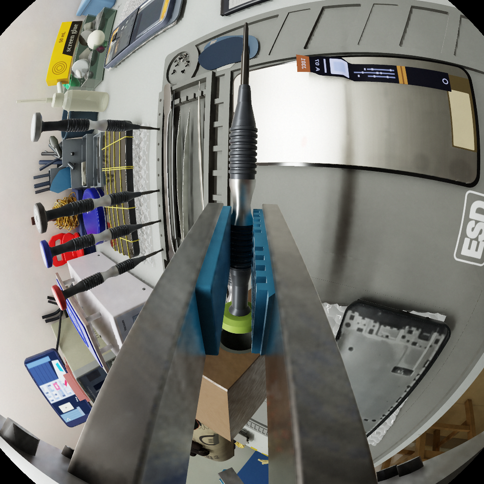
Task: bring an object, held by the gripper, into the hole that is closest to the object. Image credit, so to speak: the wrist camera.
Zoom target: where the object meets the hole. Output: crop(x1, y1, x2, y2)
crop(130, 130, 400, 400)
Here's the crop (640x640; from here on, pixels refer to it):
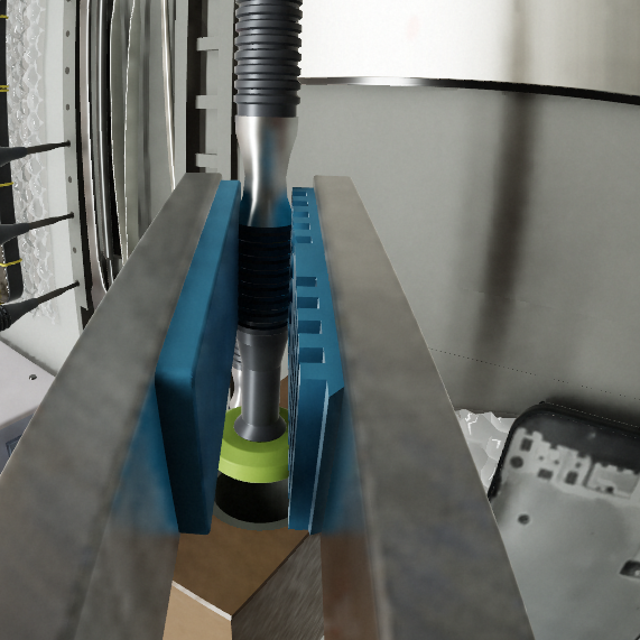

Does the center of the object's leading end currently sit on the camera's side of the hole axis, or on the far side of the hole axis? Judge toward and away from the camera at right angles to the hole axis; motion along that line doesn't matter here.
camera's side

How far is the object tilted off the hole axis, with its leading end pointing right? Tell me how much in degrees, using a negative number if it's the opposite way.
-0.6

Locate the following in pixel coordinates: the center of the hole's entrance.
(259, 490)

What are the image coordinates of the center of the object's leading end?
(259, 450)

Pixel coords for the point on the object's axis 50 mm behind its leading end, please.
(265, 175)

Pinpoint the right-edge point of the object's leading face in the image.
(312, 451)

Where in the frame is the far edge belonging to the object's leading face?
(259, 420)

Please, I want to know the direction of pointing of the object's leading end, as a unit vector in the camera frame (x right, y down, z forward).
[-0.02, 0.95, 0.31]

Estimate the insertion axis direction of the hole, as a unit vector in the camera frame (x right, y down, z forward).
[-0.01, 0.95, 0.30]

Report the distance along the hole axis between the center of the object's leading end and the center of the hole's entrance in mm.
18 mm

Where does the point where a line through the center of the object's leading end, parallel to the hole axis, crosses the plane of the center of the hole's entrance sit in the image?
(259, 517)

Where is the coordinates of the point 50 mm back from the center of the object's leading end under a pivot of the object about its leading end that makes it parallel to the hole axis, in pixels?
(262, 174)

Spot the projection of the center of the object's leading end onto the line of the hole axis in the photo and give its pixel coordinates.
(260, 424)

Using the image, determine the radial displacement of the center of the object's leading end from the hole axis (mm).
9 mm
